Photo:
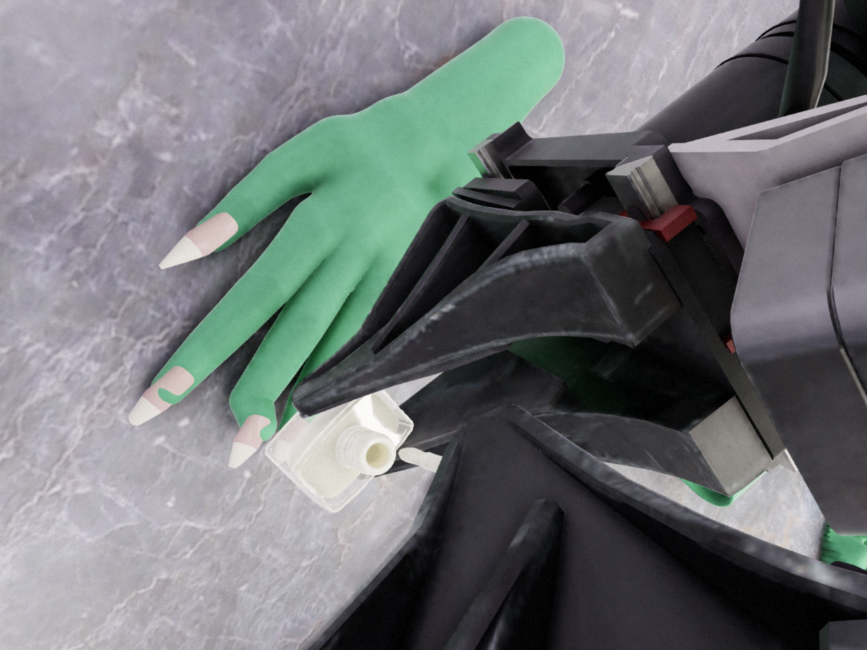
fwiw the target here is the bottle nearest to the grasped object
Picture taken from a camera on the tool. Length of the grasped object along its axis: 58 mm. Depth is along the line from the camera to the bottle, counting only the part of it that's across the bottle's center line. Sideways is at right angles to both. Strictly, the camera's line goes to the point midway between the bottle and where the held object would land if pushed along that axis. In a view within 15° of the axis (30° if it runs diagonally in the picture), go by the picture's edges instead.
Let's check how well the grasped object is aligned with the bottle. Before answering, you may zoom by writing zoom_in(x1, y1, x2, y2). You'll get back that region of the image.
zoom_in(300, 330, 470, 500)
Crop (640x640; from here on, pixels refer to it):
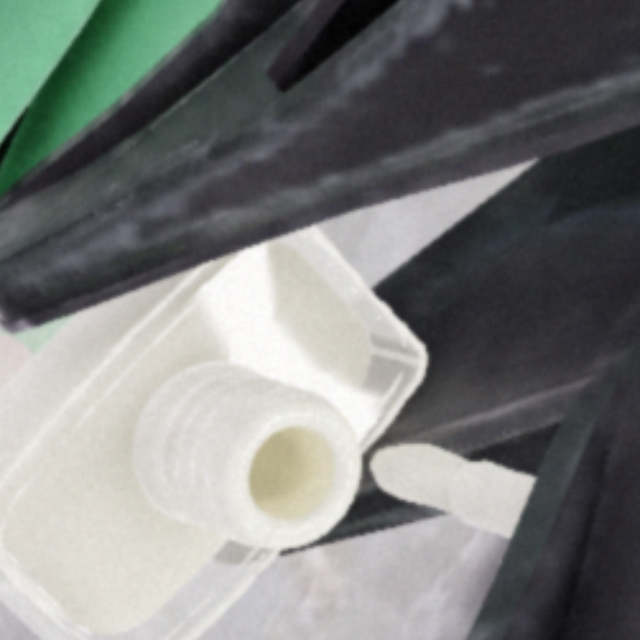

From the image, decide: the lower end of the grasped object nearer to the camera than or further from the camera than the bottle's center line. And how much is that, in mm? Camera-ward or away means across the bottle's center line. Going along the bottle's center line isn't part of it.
Nearer, 8.6 mm

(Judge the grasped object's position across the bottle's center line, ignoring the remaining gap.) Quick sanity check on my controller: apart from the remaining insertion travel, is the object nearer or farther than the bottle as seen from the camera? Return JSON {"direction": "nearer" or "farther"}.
{"direction": "nearer"}

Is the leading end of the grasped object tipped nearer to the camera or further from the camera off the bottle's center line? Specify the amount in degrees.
Nearer, 1.3 deg
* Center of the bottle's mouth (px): [294, 473]
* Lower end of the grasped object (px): [387, 462]
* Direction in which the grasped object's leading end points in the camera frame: [-0.53, -0.02, 0.85]
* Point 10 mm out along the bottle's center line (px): [361, 496]

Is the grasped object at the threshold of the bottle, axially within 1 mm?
No
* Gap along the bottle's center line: 26.8 mm
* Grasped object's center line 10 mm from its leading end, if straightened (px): [470, 487]
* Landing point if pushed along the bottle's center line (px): [202, 405]
